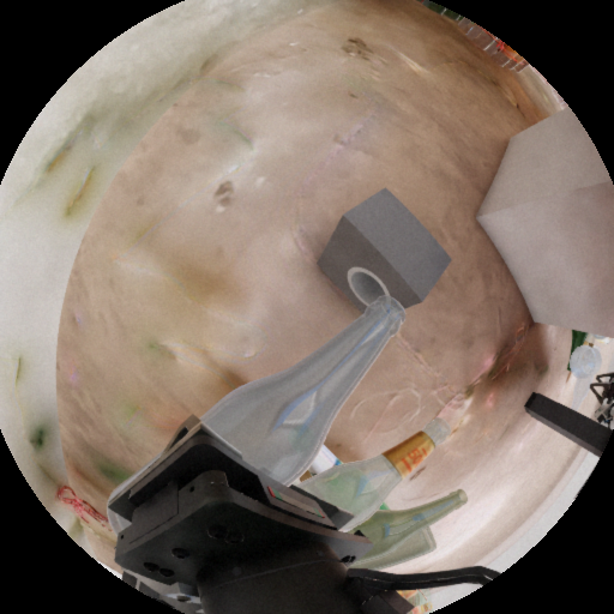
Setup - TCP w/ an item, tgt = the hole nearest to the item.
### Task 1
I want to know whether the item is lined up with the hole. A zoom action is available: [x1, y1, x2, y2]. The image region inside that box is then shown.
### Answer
[270, 210, 490, 430]
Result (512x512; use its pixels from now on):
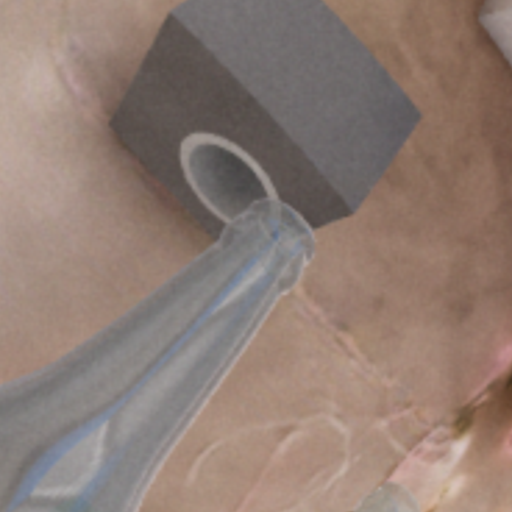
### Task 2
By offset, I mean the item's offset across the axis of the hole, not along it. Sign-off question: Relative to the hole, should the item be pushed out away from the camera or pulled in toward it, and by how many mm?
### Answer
Out away from the camera, 5.8 mm
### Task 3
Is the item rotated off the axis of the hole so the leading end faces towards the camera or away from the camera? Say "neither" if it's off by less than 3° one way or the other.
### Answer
neither
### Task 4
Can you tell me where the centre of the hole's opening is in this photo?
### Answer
(228, 186)
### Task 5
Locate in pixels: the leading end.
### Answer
(284, 228)
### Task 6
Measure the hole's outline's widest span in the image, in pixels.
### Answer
103
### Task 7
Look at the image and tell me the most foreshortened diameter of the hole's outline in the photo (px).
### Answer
53
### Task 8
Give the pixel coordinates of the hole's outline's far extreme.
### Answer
(213, 206)
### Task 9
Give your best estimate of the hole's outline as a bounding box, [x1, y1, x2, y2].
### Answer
[189, 143, 270, 226]
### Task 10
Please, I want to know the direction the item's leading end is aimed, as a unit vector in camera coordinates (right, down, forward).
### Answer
[0.72, -0.63, 0.29]
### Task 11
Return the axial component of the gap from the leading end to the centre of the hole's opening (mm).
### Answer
0.1
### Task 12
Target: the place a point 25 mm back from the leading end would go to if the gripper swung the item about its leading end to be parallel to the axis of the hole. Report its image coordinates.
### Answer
(239, 280)
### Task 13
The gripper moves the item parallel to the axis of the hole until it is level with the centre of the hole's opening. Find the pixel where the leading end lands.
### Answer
(285, 228)
